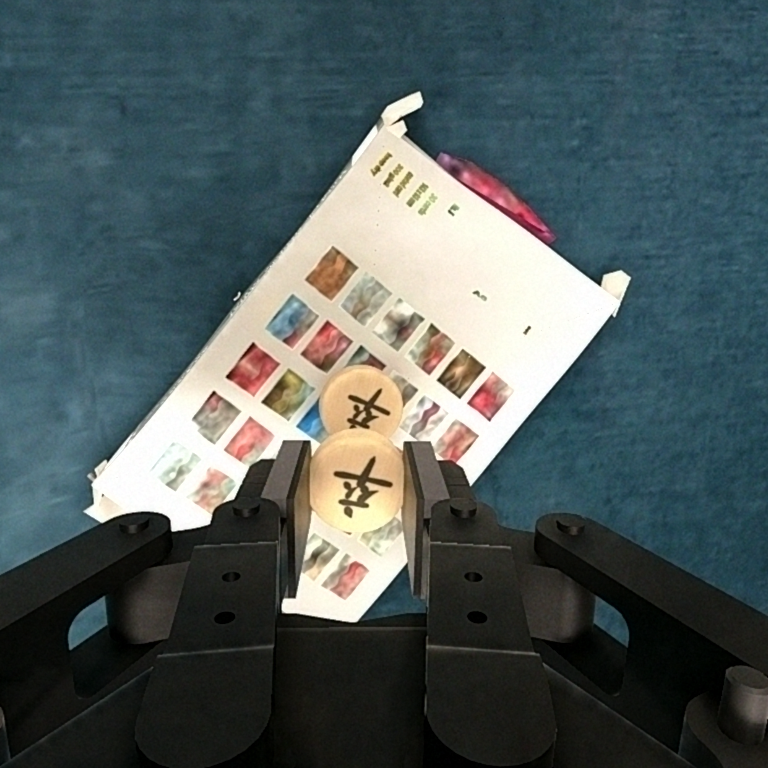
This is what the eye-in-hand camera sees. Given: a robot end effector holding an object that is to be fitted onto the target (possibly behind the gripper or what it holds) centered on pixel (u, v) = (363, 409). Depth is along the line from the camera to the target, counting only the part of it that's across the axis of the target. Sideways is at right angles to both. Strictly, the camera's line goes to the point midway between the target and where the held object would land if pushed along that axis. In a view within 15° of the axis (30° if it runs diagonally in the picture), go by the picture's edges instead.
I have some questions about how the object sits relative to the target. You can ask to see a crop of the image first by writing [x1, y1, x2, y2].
[210, 320, 480, 590]
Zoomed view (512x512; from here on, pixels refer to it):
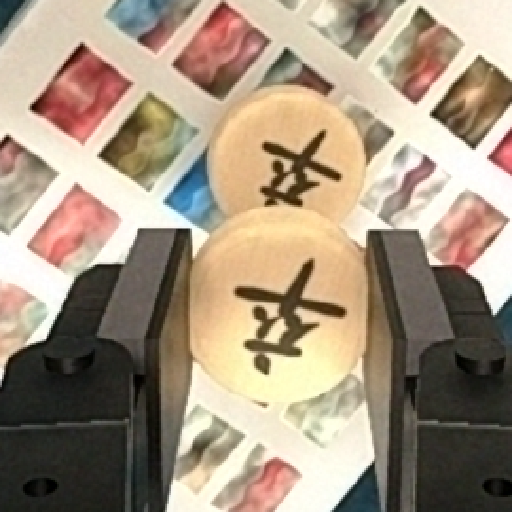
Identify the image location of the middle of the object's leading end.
x=278, y=291
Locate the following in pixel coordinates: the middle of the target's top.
x=290, y=170
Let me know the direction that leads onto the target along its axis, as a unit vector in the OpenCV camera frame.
[-0.17, -0.16, 0.97]
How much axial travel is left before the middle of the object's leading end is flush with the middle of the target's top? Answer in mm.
Hard to tell when looking along the axis: probably 16 to 36 mm. A side view would settle it.
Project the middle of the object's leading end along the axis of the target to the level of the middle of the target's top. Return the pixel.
x=257, y=241
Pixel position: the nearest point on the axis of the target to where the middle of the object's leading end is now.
x=317, y=210
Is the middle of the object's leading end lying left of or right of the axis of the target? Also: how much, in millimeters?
Left, 10.0 mm
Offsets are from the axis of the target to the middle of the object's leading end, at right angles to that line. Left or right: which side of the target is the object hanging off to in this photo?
left
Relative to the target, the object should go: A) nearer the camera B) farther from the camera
A
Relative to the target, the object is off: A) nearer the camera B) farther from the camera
B
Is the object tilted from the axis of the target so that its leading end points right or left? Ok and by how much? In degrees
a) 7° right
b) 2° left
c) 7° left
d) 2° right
a
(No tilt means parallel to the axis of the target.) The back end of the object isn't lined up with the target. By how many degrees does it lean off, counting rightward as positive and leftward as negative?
-7°
